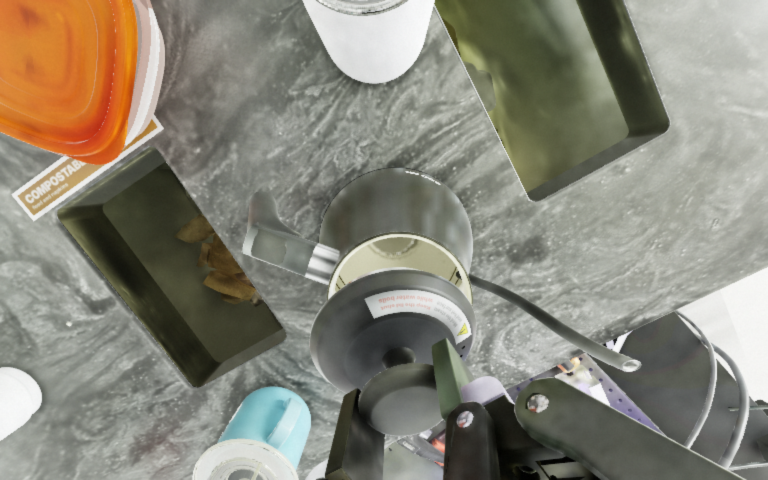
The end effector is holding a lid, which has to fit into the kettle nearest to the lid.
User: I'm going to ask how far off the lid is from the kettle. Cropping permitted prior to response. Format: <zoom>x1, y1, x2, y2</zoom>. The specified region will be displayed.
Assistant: <zoom>250, 200, 530, 480</zoom>
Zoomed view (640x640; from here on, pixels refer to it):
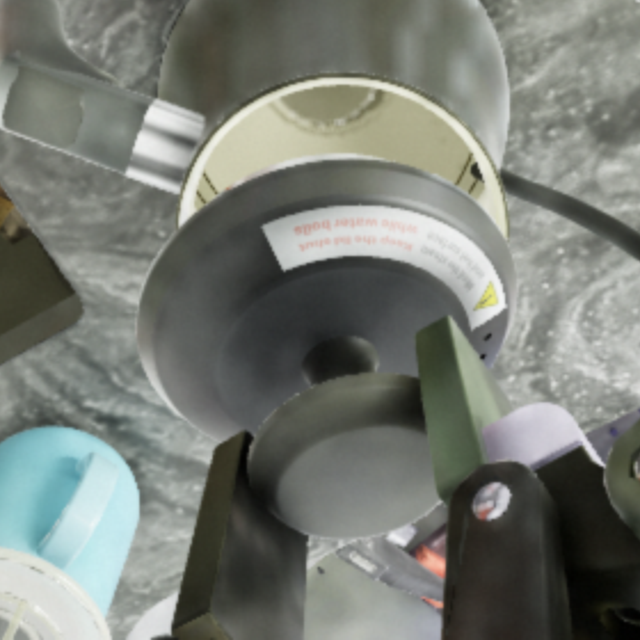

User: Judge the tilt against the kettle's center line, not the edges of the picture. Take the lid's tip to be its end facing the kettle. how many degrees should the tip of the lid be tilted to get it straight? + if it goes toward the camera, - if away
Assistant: -16°

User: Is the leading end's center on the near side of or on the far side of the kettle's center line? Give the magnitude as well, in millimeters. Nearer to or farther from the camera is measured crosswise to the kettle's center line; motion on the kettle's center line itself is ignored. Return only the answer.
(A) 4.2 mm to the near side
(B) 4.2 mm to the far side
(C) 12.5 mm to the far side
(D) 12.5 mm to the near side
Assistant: B
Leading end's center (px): (323, 282)
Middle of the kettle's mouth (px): (341, 237)
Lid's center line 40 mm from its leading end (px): (357, 444)
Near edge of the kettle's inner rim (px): (336, 83)
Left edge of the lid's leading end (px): (167, 302)
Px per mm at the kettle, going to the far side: 3.9
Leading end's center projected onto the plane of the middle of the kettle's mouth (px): (322, 254)
